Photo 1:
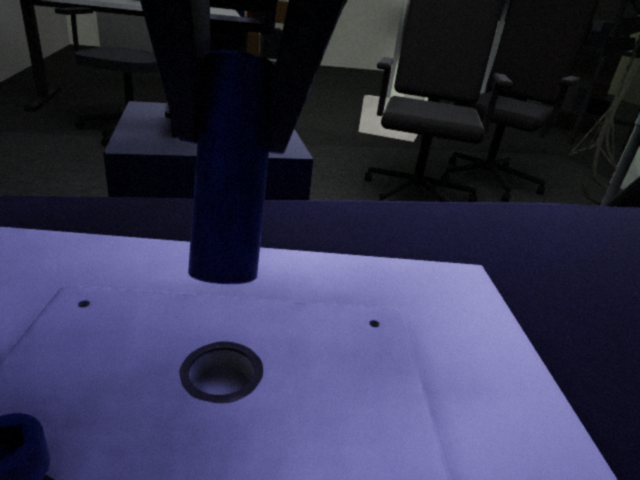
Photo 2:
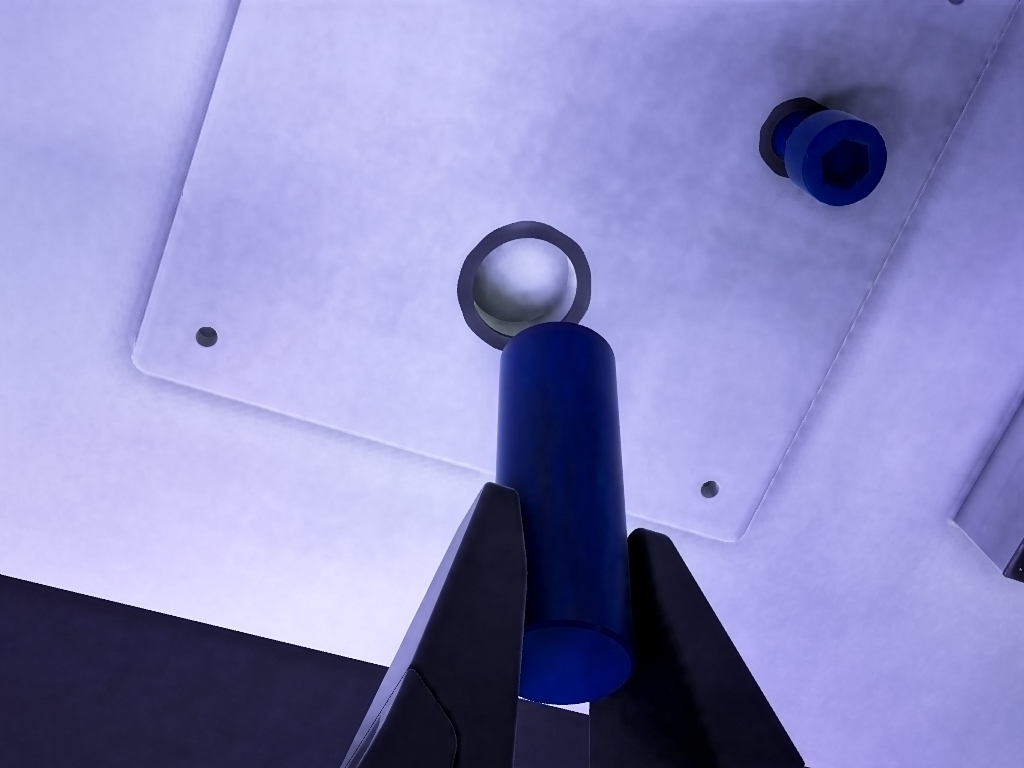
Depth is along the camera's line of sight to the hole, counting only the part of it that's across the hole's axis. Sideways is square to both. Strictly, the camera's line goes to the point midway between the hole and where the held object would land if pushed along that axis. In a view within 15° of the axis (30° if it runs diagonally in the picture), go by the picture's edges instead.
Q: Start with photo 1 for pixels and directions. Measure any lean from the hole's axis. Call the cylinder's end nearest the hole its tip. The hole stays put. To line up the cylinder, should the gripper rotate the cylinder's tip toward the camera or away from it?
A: Rotate the tip 21° away from the camera.
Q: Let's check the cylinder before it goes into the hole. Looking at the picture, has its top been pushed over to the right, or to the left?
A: Right
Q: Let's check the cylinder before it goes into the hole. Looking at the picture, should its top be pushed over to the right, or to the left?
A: Left
